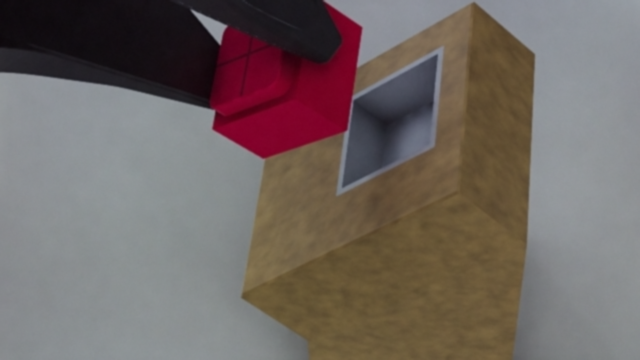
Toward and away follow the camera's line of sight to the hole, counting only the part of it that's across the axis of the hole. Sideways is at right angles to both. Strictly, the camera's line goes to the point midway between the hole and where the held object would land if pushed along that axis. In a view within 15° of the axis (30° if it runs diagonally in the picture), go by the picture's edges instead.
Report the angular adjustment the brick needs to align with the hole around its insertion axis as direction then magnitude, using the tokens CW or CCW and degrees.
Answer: CCW 9
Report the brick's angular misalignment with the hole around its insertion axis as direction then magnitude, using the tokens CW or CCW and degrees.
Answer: CW 9
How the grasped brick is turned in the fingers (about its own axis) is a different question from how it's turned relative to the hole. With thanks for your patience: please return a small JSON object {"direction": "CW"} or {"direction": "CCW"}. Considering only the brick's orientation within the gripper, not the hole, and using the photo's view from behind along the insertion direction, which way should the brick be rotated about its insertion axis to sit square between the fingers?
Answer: {"direction": "CCW"}
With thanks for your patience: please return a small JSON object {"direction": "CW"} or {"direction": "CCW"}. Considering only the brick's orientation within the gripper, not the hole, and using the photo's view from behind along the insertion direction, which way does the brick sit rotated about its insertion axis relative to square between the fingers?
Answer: {"direction": "CW"}
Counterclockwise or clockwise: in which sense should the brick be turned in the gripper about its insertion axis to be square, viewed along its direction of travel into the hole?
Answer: Counterclockwise
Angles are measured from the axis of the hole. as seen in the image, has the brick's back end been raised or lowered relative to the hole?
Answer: it's been lowered.
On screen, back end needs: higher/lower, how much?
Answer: Higher, 4°
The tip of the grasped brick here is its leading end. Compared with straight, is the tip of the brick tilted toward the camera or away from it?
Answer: The tip is tilted 6° away from the camera.
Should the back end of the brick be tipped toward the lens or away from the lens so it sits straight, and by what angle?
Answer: Away from the lens, 6°
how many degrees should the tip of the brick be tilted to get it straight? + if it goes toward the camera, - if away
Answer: +6°
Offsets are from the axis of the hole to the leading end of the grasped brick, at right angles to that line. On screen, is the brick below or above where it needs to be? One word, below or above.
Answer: below
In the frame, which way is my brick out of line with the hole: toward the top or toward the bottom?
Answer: bottom
